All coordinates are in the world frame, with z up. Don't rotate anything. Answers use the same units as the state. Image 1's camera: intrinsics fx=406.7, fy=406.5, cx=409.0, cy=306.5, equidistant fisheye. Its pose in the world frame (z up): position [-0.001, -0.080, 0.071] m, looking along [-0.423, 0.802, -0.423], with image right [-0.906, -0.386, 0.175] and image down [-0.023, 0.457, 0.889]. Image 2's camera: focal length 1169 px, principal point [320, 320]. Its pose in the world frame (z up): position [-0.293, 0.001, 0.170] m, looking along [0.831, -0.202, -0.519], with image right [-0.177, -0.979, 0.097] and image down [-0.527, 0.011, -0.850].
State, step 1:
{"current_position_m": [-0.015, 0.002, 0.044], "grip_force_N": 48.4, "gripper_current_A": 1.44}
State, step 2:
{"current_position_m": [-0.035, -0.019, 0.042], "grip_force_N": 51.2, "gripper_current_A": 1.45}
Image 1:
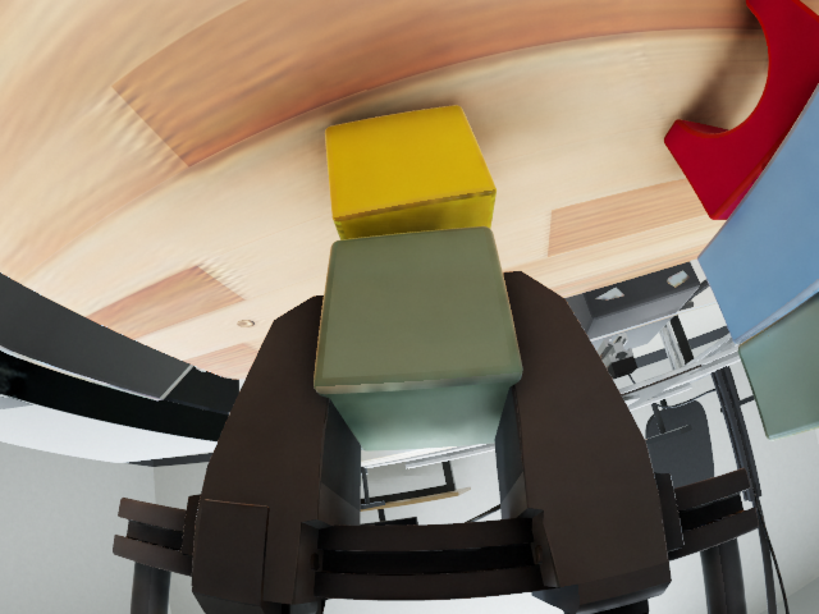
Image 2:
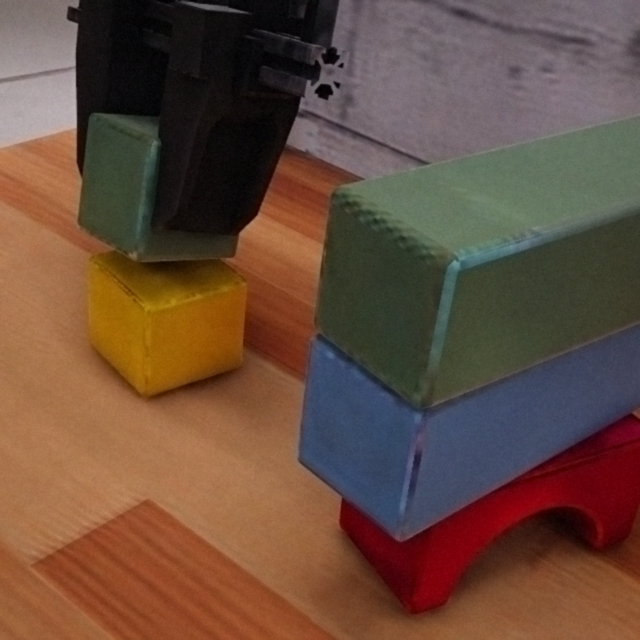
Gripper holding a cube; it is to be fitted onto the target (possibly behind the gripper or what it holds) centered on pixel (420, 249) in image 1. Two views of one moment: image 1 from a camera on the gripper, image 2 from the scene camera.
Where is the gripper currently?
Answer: [-0.035, -0.019, 0.042]
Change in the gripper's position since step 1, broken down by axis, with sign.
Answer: [-0.020, -0.021, -0.002]
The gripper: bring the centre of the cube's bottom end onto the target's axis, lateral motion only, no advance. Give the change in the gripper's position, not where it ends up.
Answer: [0.000, -0.003, 0.000]
